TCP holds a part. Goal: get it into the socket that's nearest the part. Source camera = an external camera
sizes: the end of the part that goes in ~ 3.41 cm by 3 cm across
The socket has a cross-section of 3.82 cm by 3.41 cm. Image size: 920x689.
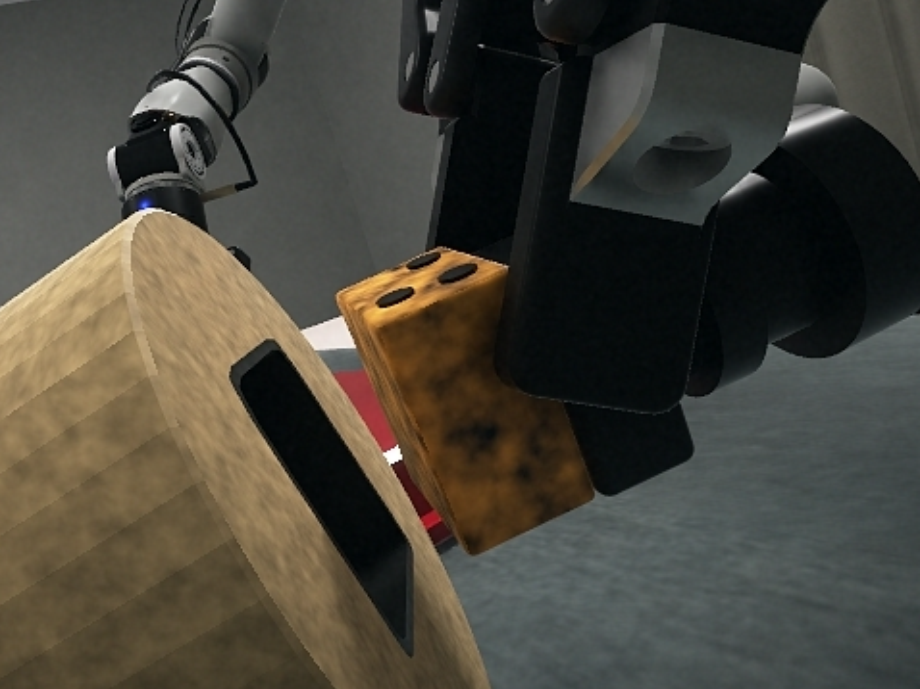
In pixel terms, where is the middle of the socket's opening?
(332, 474)
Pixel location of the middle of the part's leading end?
(395, 416)
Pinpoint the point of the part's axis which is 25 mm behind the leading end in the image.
(558, 341)
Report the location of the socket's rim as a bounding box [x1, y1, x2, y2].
[232, 344, 407, 645]
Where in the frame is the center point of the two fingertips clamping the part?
(520, 385)
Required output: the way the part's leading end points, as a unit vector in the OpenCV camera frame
[-0.91, 0.41, -0.06]
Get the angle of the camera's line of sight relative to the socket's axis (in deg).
76°
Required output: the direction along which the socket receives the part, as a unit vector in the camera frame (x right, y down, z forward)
[-0.83, 0.53, 0.17]
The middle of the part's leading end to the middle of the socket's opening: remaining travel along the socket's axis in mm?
12.1 mm
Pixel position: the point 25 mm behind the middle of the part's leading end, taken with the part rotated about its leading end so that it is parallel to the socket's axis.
(555, 318)
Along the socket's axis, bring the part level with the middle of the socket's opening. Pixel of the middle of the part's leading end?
(322, 461)
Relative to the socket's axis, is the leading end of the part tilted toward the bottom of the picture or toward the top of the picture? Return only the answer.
up
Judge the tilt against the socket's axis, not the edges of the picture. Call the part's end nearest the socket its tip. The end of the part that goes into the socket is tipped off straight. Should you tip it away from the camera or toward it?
away
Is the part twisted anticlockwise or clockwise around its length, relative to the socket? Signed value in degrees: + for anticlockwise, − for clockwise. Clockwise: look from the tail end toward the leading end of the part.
11
